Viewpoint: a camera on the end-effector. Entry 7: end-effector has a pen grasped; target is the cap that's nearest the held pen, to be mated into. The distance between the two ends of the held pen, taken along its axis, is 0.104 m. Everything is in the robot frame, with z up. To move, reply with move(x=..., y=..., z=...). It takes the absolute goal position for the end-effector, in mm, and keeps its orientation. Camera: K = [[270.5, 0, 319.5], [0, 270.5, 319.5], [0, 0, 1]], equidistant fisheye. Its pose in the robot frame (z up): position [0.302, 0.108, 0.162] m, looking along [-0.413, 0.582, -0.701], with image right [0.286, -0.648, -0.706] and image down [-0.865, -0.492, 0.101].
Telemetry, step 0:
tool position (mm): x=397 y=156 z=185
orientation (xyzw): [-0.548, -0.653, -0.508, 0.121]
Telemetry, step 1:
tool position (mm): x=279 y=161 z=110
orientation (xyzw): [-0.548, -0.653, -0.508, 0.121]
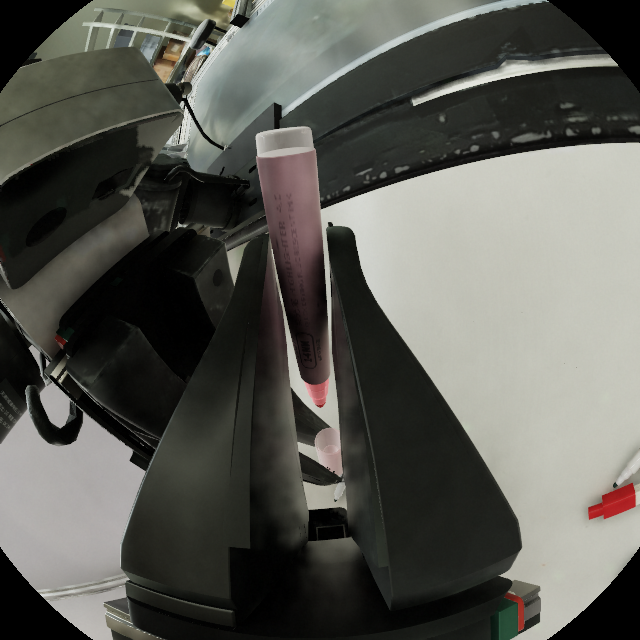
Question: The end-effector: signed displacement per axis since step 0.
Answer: x=-118 y=5 z=-75

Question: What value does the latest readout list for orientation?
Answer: [-0.548, -0.653, -0.508, 0.121]

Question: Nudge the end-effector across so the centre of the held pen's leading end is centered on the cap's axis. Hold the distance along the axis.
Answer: move(x=275, y=146, z=117)
